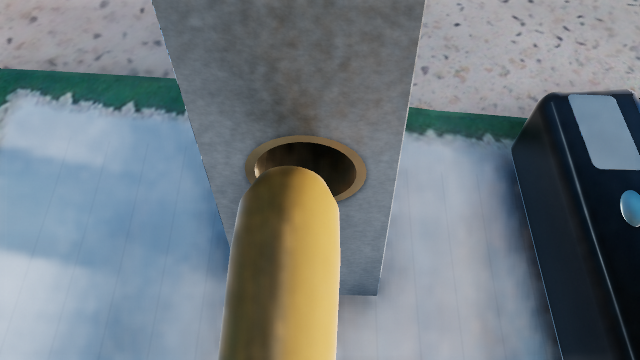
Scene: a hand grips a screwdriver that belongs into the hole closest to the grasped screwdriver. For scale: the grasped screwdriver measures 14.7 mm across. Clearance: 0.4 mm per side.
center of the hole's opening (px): (305, 173)
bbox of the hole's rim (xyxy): [254, 142, 356, 200]
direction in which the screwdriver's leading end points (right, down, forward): [0.03, -0.74, 0.68]
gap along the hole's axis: 3 mm
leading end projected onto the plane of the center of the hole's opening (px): (292, 169)

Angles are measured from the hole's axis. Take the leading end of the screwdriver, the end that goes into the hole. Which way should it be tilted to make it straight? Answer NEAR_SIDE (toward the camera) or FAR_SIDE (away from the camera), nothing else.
NEAR_SIDE

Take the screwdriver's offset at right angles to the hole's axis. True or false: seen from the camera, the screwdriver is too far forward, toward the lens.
True

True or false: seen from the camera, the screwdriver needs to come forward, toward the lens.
False
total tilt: 8.2°
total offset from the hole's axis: 2 mm
